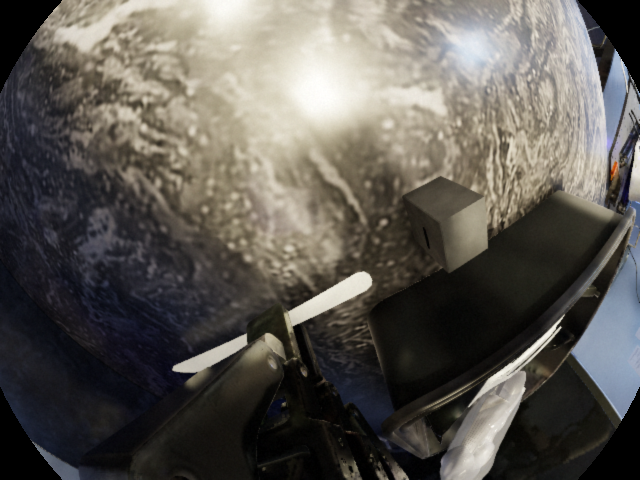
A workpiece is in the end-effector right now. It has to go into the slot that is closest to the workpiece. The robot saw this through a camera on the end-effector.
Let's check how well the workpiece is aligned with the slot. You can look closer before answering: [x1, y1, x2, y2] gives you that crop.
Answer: [240, 180, 450, 390]
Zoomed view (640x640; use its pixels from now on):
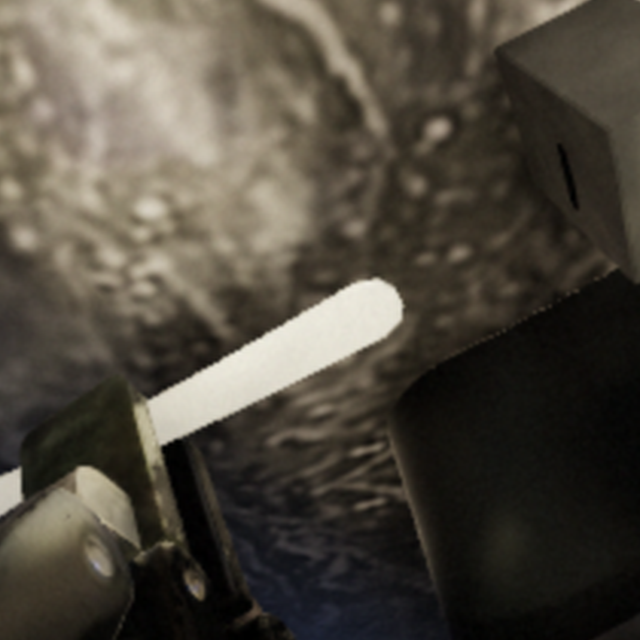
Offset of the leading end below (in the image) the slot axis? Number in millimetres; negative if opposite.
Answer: 3
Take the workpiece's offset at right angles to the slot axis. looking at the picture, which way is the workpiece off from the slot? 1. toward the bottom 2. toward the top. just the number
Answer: 1
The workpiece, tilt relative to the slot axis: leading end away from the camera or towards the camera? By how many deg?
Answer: 5 degrees towards
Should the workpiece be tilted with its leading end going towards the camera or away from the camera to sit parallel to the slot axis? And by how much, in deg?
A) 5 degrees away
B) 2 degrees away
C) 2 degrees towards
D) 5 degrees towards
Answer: A
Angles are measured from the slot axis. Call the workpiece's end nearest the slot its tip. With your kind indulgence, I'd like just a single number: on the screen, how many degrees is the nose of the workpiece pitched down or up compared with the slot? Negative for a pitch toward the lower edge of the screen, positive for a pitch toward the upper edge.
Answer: +3°
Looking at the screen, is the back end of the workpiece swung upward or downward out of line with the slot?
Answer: downward
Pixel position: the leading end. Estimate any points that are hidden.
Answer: (398, 293)
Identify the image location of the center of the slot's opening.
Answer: (569, 178)
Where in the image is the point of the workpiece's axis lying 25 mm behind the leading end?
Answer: (261, 372)
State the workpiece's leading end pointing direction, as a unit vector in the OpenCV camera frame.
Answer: [0.84, -0.52, -0.14]
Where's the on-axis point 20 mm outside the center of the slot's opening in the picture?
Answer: (462, 236)
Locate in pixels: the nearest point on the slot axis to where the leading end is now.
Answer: (388, 275)
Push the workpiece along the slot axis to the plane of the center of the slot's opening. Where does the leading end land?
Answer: (577, 196)
